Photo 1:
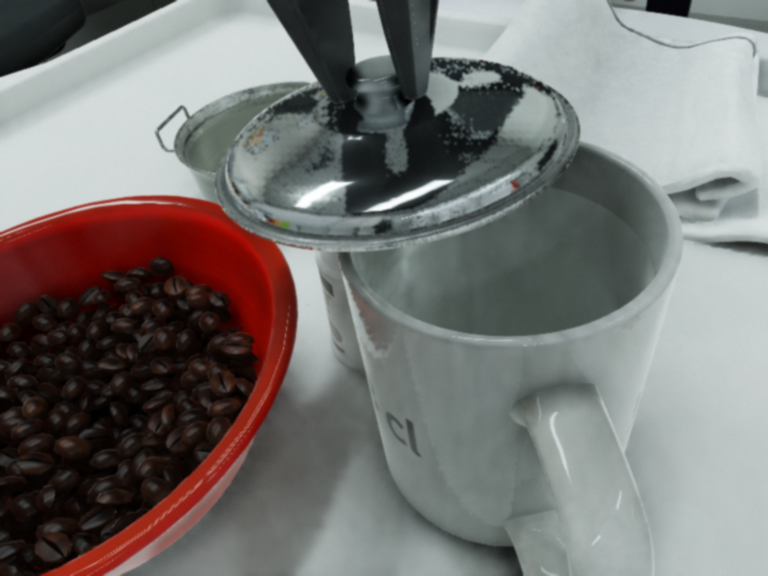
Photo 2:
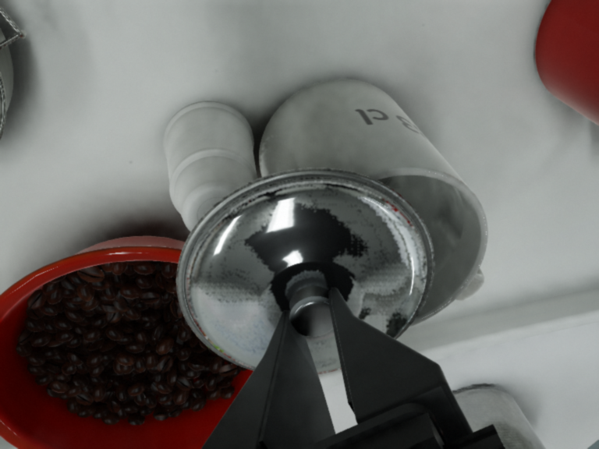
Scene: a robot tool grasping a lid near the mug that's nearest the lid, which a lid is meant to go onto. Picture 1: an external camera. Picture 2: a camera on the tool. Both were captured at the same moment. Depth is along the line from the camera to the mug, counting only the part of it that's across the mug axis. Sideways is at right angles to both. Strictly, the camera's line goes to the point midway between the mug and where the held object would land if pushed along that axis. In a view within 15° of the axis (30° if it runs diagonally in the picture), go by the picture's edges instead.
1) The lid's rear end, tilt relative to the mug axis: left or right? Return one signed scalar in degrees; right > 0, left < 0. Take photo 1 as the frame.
-3
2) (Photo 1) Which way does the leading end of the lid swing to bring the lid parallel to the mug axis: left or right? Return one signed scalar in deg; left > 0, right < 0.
3
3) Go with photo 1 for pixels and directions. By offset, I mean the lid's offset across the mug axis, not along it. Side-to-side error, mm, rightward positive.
-26.9 mm
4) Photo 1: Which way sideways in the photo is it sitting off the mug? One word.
left
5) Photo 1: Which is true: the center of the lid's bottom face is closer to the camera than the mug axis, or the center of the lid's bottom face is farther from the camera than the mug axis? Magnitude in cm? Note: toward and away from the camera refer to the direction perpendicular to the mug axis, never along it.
farther, 2.30 cm
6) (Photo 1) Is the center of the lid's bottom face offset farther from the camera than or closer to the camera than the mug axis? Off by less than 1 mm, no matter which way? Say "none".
farther
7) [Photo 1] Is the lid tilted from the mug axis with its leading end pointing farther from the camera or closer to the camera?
closer
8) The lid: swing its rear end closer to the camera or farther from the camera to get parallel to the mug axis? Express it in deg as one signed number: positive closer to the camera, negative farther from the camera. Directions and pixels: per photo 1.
3
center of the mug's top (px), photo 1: [502, 214]
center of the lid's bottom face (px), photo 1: [391, 144]
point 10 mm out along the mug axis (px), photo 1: [503, 179]
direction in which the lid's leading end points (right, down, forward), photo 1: [0.17, 0.75, 0.64]
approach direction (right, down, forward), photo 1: [0.11, 0.71, 0.69]
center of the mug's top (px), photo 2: [392, 260]
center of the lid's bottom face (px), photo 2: [307, 282]
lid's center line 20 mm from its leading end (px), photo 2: [314, 318]
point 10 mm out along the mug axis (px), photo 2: [400, 275]
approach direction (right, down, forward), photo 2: [-0.19, -0.53, 0.82]
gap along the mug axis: 0.79 cm
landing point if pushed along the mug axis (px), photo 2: [303, 269]
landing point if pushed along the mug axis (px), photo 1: [394, 169]
